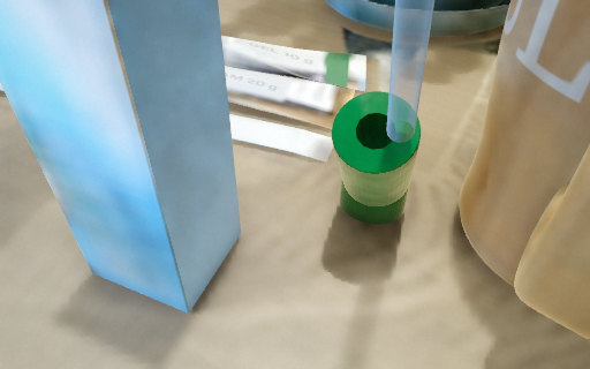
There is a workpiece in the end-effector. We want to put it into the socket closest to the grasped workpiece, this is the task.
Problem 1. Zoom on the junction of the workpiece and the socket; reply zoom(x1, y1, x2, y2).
zoom(340, 80, 480, 220)
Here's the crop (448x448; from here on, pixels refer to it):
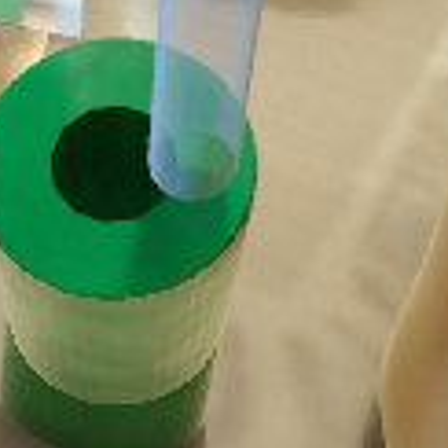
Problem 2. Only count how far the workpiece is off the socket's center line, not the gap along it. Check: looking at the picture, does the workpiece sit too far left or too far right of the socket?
Too far right
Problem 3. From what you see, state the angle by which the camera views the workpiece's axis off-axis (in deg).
36°
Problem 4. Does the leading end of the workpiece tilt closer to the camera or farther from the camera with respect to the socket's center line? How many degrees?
closer, 14°
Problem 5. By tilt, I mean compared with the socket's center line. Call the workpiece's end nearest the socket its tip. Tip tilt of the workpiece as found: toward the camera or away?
As found, the tip is tilted 14° toward the camera.
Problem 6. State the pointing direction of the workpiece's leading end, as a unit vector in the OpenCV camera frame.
[0.12, 0.49, 0.86]
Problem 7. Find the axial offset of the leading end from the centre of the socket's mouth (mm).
3.9 mm
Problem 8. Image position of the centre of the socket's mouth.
(113, 163)
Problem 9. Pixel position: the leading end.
(192, 165)
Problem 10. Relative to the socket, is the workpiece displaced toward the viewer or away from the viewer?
Toward the viewer
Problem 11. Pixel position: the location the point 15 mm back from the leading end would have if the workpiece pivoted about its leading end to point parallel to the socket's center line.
(200, 95)
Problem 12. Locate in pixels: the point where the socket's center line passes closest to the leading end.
(113, 147)
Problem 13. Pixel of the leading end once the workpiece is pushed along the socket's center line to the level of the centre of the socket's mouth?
(190, 180)
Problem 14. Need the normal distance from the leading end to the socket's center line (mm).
7.3 mm
